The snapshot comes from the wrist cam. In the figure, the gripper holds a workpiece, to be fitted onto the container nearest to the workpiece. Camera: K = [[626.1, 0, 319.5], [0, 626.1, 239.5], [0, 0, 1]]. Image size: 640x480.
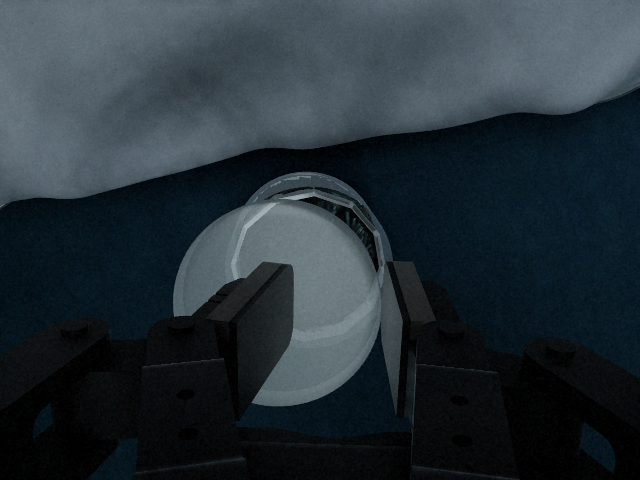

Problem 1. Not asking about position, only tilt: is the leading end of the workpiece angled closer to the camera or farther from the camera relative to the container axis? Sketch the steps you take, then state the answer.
Leading end at [280, 296]
10 mm back along its center line: [277, 304]
If it were straight, that would be at [280, 309]
The difference has a component of 4.4 px closer to the camera
At about 3.65 px/mm, that's 4.4 / 3.65 = 1.2 mm
Its back end leans asin(1.2 / 10) = 7° that way, so its leading end points farther from the camera
Answer: Farther

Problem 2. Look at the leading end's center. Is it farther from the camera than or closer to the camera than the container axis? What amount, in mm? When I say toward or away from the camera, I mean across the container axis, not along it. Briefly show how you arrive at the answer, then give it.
Leading end at [280, 296], container at [309, 268]
Gap along the axis ≈ 20.5 mm
Pushed straight on, it lands at [281, 275]
Its miss has a component of 5.0 px farther from the camera
Scale that way ≈ 3.13 px/mm
Offset = 5.0 / 3.13 = 1.6 mm
Answer: Farther, 1.6 mm

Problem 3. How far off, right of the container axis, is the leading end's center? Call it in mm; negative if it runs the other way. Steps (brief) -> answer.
Leading end at [280, 296], container at [309, 268]
Gap along the axis ≈ 20.5 mm
Pushed straight on, it lands at [281, 275]
Its miss has a component of 28.5 px left
Scale that way ≈ 3.26 px/mm
Offset = 28.5 / 3.26 = 8.7 mm
Answer: -8.7

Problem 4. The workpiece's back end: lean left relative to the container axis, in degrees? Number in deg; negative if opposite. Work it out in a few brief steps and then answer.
Leading end at [280, 296]
10 mm back along its center line: [277, 304]
If it were straight, that would be at [280, 309]
The difference has a component of 2.8 px left
At about 3.86 px/mm, that's 2.8 / 3.86 = 0.7 mm
Its back end leans asin(0.7 / 10) = 4° that way, so its leading end points right
Answer: 4
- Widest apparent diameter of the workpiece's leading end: 196 px
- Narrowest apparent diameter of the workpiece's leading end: 191 px
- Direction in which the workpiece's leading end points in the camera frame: [0.02, -0.12, 0.99]
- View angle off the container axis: 16 deg
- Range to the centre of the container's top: 19.2 cm
